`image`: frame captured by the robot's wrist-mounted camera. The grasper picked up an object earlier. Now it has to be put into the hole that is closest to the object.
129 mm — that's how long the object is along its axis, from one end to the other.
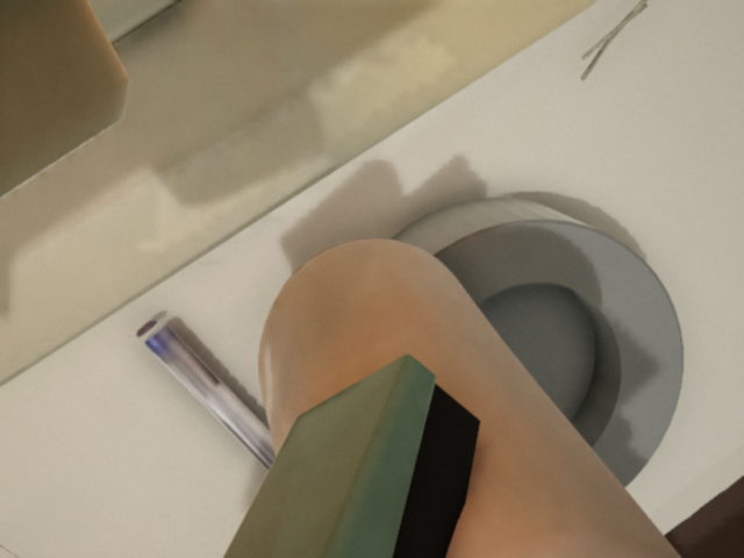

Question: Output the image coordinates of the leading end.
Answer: [363, 343]
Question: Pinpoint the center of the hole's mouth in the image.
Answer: [526, 388]
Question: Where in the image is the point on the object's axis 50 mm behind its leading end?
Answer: [408, 434]
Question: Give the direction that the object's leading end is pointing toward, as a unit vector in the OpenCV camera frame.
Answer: [-0.18, -0.26, 0.95]
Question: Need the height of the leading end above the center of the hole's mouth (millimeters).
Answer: 3 mm
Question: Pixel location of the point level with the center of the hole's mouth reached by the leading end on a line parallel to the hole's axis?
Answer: [361, 339]
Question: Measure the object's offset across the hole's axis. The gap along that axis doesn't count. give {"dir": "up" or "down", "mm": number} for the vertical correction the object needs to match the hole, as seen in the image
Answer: {"dir": "down", "mm": 16}
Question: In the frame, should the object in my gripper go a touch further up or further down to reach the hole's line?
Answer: down
